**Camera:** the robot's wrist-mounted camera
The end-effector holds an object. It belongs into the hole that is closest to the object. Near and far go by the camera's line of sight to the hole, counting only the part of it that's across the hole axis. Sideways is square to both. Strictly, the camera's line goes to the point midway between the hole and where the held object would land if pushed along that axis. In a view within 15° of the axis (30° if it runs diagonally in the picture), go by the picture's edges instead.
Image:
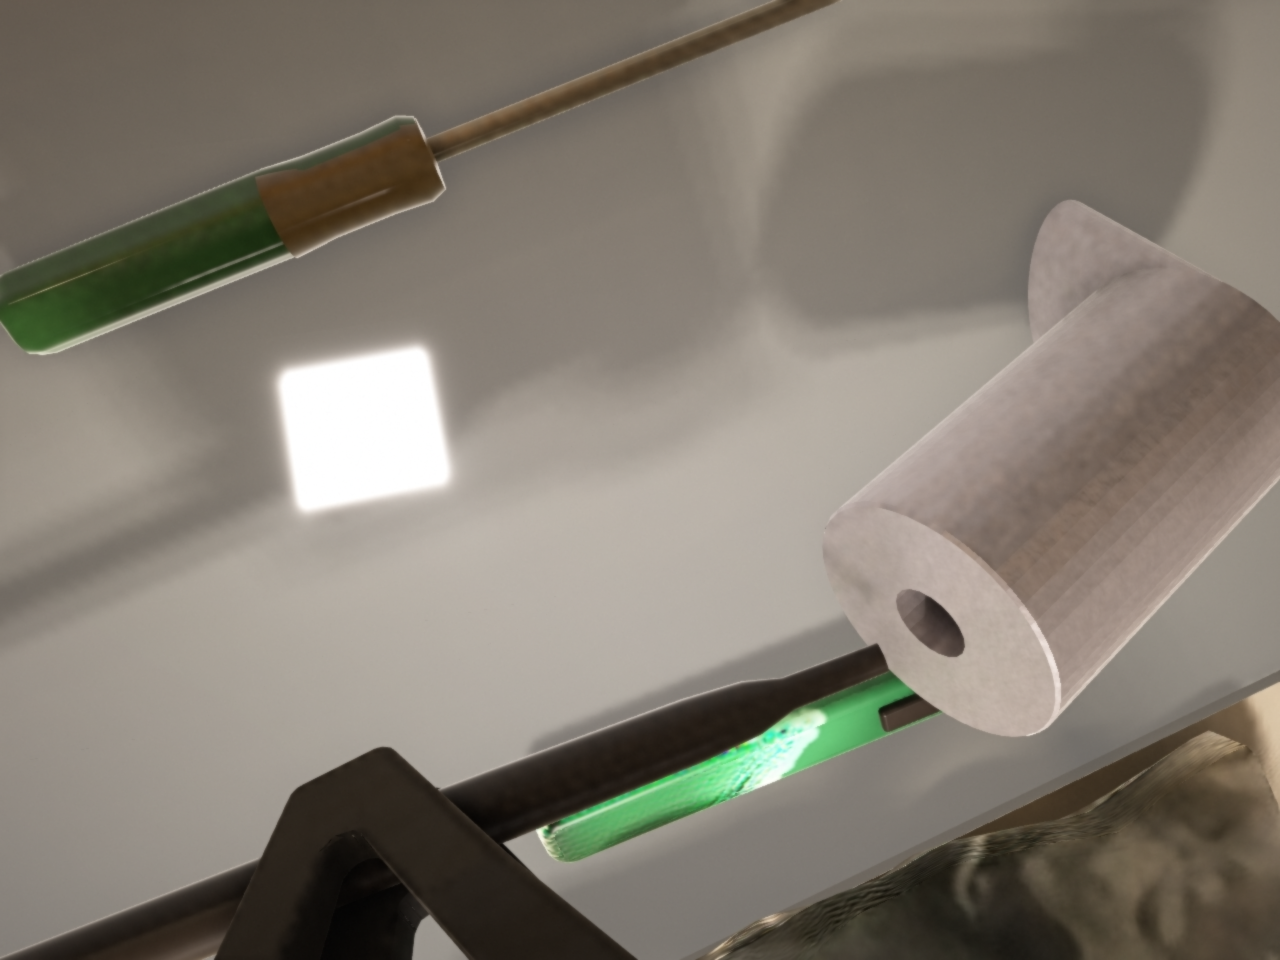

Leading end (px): (882, 657)
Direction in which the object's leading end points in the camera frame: [0.93, -0.36, -0.01]
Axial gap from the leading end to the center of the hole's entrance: 5.5 mm
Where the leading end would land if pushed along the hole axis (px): (910, 631)

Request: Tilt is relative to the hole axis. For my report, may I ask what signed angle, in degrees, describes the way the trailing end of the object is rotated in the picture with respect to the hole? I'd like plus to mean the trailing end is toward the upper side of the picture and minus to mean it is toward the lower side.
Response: +22°

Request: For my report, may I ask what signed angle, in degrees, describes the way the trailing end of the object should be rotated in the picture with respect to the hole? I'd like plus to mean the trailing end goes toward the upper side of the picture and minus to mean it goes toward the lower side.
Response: -22°

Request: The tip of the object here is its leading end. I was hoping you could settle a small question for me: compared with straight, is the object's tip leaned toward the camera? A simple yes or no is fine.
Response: Yes

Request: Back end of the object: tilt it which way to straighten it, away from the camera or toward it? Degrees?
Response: Toward the camera, 17°

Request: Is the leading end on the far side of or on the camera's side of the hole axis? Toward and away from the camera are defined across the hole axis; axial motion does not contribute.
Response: Far side

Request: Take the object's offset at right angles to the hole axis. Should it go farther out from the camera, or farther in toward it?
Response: Farther in toward the camera, 5.2 mm.
